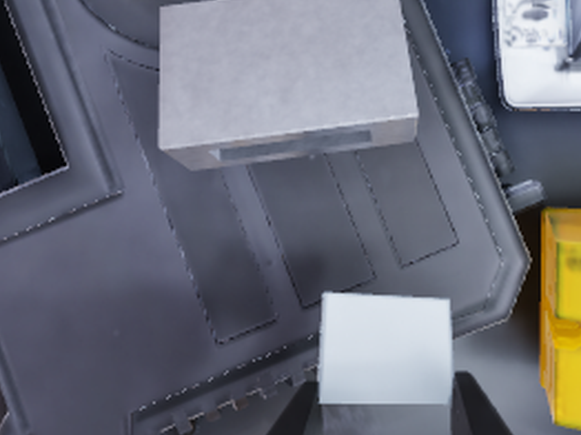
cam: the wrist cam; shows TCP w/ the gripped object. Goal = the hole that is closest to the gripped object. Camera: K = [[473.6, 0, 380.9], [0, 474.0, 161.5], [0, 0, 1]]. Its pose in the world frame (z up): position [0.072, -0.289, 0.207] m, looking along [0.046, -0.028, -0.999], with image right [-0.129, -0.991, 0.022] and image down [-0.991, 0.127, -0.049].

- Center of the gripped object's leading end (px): (387, 296)
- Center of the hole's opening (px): (293, 145)
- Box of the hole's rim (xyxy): [208, 129, 372, 161]
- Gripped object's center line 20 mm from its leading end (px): (387, 401)
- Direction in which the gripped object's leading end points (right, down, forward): [0.01, -0.90, 0.44]
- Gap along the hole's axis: 30.7 mm
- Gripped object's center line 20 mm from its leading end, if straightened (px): (400, 399)
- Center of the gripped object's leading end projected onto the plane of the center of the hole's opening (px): (370, 161)
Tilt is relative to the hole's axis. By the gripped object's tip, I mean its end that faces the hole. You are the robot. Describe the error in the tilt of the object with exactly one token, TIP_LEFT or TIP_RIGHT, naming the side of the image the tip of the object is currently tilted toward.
TIP_RIGHT
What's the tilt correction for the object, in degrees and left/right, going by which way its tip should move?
8° left
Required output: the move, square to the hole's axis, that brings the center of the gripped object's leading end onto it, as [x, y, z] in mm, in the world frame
[4.2, 14.9, 15.9]
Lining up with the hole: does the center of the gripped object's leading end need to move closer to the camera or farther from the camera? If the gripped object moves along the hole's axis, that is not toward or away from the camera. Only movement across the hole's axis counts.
Closer
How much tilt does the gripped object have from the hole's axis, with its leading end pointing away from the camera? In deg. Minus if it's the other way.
8
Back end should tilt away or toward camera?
away
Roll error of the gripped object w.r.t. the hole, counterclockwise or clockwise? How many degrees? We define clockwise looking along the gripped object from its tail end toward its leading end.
Clockwise, 16 degrees
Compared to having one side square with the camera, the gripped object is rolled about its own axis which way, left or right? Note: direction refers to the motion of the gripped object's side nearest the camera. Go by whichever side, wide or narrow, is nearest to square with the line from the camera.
Right
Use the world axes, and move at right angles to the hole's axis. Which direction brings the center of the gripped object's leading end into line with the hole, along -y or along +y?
+y
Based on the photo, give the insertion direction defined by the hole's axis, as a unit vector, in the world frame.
[0.97, 0.00, -0.26]
